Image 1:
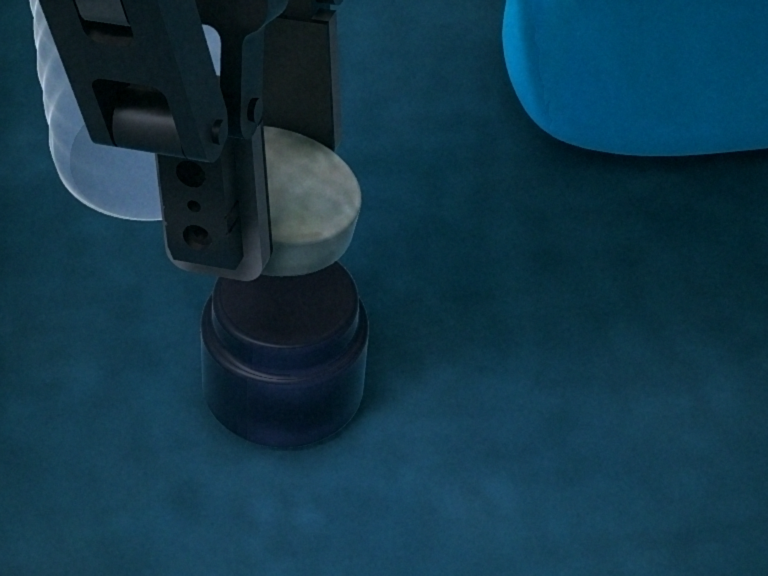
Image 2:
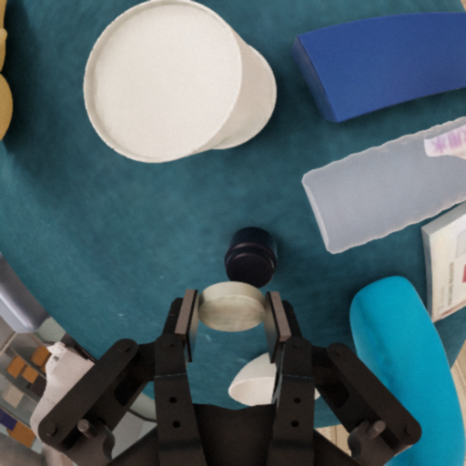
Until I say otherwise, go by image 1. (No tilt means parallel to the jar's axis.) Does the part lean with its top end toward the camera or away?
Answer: away
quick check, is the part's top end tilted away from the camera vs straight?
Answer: yes
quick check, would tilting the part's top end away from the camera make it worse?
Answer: yes
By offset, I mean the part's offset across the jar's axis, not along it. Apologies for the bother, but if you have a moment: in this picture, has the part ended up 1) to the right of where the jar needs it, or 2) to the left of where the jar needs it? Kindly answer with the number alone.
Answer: 2
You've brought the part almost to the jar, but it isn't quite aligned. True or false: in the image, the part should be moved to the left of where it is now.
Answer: False
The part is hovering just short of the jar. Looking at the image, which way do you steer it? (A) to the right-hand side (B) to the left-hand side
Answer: A
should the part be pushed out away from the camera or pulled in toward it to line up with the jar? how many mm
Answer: pushed out away from the camera, 7 mm
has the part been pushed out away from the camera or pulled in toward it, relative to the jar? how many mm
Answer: pulled in toward the camera, 7 mm
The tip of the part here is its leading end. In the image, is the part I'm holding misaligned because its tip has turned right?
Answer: No
